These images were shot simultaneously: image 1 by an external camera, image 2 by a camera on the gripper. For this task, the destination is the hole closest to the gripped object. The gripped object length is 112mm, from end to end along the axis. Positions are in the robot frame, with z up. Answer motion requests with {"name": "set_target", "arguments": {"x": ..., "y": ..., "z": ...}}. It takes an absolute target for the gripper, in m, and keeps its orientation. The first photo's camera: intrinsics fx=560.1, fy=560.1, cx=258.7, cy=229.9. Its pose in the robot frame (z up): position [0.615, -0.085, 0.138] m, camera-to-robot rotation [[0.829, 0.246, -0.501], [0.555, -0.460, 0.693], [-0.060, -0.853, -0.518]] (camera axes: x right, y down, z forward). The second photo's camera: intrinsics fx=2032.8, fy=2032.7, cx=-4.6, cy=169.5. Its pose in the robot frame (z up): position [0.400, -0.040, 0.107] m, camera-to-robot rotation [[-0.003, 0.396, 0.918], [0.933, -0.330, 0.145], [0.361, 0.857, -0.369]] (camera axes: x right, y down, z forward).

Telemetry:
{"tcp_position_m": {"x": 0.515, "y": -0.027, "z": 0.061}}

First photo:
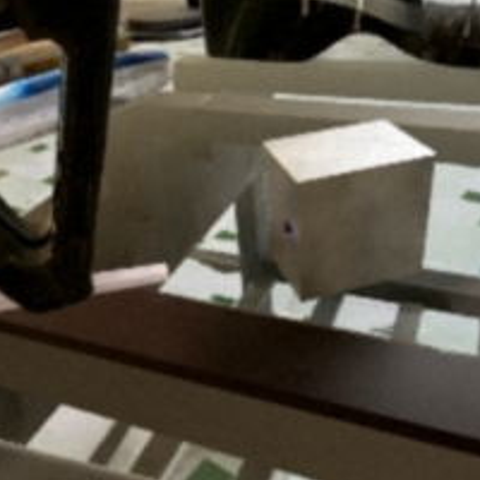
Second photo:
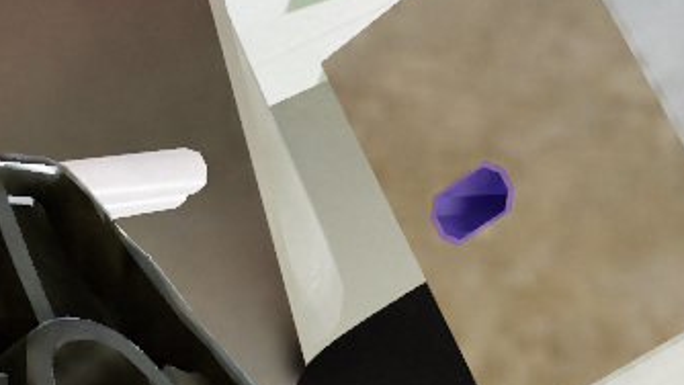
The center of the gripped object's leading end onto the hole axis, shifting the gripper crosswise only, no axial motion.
{"name": "set_target", "arguments": {"x": 0.515, "y": -0.027, "z": 0.064}}
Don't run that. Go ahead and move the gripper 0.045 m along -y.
{"name": "set_target", "arguments": {"x": 0.515, "y": -0.072, "z": 0.061}}
